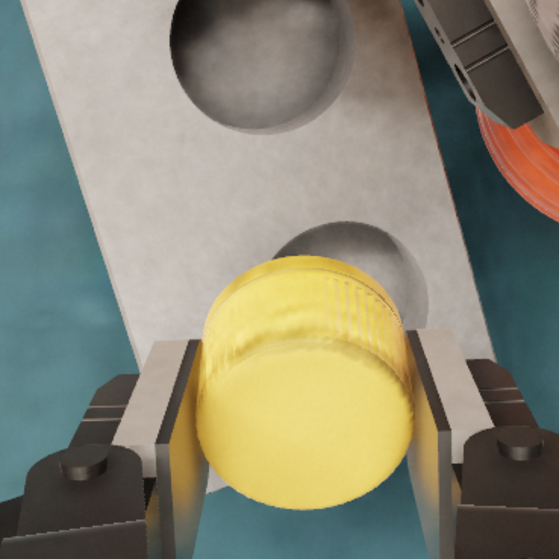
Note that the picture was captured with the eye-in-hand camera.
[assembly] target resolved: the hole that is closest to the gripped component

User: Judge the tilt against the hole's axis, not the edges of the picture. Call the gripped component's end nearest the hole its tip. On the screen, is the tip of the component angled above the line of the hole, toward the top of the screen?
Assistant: Yes
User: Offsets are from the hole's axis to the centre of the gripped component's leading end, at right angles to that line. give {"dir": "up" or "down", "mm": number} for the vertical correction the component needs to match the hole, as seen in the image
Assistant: {"dir": "down", "mm": 3.7}
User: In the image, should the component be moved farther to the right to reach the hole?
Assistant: Yes
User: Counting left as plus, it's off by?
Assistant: 13.5 mm
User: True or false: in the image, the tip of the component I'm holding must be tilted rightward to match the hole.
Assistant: False
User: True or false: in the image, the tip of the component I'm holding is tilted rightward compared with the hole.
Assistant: True
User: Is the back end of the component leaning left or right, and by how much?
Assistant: Left, 9.8°
